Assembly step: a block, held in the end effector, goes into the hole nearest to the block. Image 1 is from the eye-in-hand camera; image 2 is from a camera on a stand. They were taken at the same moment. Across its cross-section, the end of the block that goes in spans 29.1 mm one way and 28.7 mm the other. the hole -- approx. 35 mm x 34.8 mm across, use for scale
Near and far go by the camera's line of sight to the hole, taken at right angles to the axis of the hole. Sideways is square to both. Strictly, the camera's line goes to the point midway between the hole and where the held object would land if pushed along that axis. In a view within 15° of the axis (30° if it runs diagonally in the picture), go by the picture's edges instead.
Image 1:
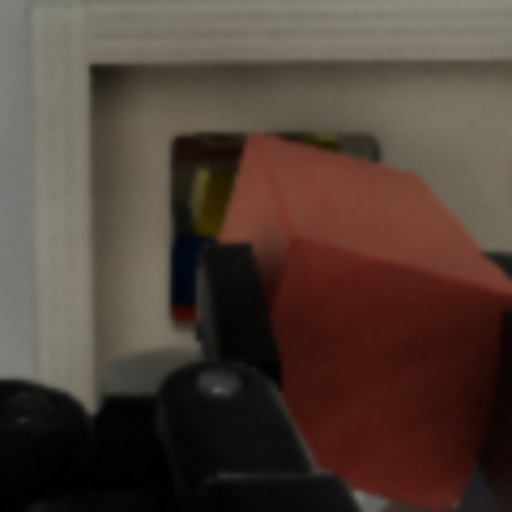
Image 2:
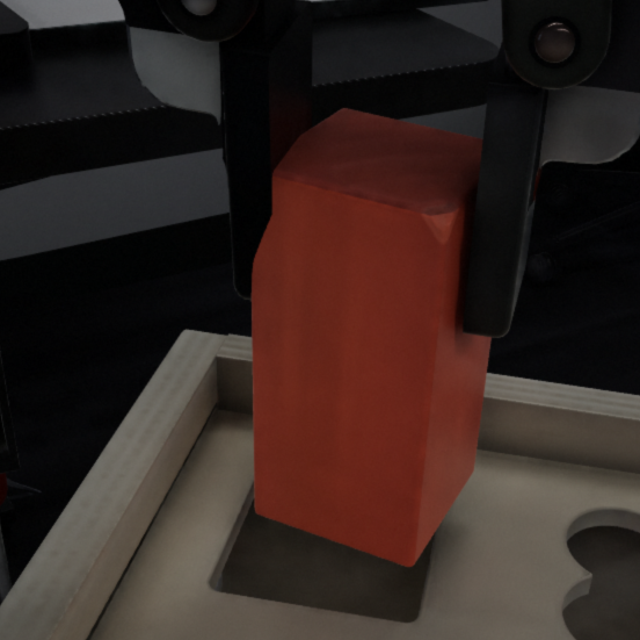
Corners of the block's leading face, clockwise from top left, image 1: [248, 129], [421, 172], [369, 336], [202, 295]
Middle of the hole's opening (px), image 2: [333, 536]

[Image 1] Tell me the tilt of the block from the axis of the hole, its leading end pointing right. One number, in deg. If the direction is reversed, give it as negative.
1

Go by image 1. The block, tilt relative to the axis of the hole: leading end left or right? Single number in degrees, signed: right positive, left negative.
1
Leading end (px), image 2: [368, 493]
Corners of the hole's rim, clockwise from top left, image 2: [261, 462], [444, 491], [416, 624], [205, 588]
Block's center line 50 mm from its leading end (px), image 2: [383, 222]

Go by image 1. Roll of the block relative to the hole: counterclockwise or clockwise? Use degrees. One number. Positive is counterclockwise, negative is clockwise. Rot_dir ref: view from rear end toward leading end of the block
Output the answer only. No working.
-14

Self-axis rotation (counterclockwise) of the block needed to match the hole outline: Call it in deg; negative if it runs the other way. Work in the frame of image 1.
14
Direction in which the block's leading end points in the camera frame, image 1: [0.04, -0.24, 0.97]
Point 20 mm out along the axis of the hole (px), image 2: [338, 443]

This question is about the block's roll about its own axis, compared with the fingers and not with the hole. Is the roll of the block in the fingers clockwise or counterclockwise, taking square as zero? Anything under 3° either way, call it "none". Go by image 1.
Clockwise
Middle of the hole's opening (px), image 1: [271, 234]
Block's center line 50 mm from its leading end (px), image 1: [361, 348]
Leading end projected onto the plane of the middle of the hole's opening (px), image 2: [365, 532]
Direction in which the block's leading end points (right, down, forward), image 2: [-0.07, 0.81, 0.58]
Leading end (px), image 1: [310, 234]
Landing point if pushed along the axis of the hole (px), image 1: [302, 220]
